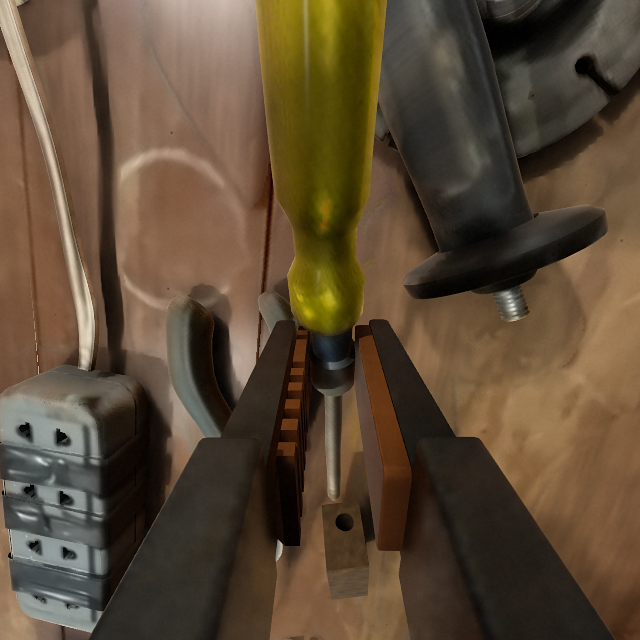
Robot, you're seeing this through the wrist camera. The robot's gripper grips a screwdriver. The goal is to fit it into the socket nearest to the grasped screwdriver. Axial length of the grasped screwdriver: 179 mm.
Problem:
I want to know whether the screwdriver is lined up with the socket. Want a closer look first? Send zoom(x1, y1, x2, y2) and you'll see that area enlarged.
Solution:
zoom(280, 430, 380, 530)
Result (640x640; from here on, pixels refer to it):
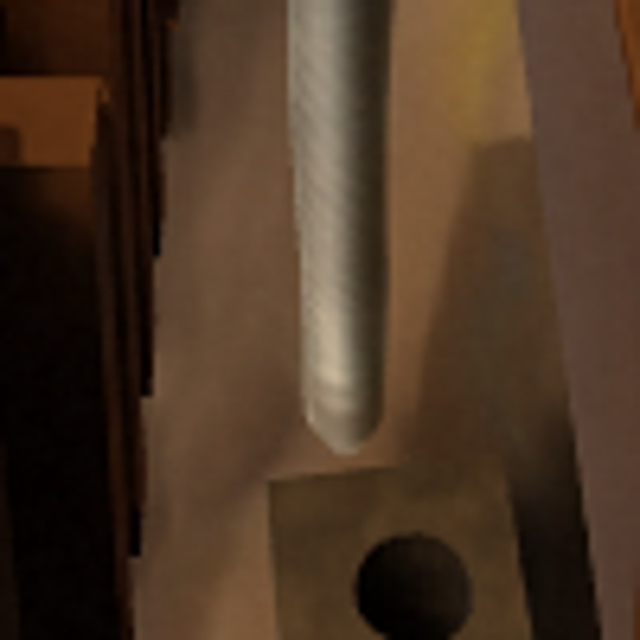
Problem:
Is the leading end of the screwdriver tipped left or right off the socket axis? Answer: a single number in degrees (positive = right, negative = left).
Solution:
-3
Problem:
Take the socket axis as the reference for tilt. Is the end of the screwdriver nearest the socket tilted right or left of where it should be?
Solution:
left
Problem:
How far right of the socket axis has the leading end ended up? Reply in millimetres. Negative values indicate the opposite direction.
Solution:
-3.3
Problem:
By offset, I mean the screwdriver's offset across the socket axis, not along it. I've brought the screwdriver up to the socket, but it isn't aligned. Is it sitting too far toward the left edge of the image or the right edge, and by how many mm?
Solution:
The left edge, 3.3 mm
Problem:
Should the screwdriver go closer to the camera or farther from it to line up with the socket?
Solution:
Closer
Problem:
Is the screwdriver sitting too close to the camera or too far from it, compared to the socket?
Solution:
Too far
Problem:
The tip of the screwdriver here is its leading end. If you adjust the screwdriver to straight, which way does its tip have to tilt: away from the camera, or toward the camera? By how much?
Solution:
Toward the camera, 3 degrees
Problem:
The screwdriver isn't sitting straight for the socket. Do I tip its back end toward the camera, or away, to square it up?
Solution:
Away
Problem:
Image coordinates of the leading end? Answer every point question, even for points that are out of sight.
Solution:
(345, 441)
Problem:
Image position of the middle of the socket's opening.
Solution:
(413, 591)
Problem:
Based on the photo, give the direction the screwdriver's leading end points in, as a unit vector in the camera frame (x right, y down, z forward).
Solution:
[0.02, 0.76, 0.65]
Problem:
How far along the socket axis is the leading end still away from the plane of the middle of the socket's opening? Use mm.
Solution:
7.0 mm
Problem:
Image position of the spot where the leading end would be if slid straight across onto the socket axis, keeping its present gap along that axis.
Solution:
(410, 542)
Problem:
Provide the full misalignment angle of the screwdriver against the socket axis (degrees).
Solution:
4°
